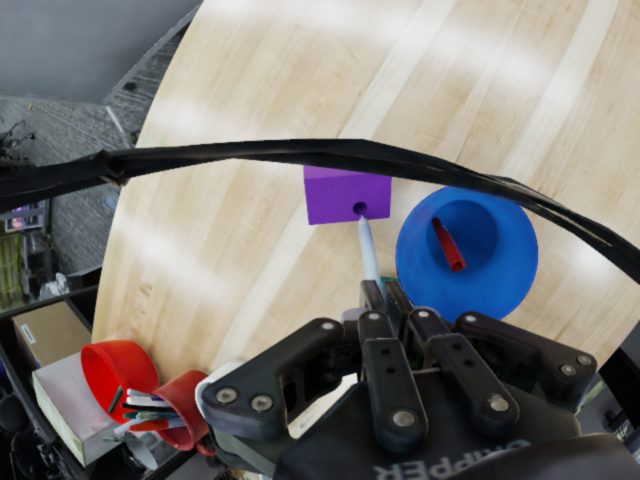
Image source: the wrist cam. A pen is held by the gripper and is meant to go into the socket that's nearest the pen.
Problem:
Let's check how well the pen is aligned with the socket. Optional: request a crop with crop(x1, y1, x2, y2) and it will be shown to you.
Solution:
crop(300, 170, 400, 270)
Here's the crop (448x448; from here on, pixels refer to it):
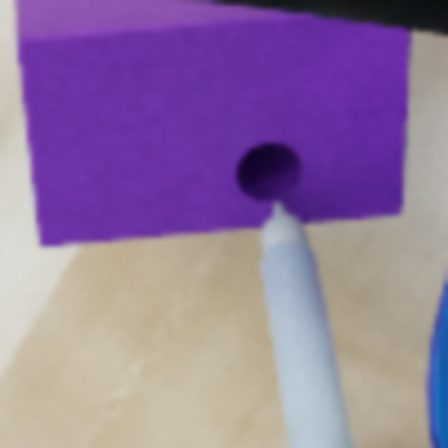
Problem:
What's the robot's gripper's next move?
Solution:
Swing the pen's rear end 4° to the right and 5° nearer to the camera, pivoting on its leading end. Move the pen 5 mm nearer to the camera. Then push it straight in.
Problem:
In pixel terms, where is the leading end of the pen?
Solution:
(278,202)
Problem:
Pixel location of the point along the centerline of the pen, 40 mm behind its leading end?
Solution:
(311,389)
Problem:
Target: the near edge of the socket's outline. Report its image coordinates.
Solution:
(260,144)
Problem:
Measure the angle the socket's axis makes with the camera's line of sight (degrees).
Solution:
32°
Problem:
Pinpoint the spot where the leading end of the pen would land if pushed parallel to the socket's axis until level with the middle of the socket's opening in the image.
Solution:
(276,198)
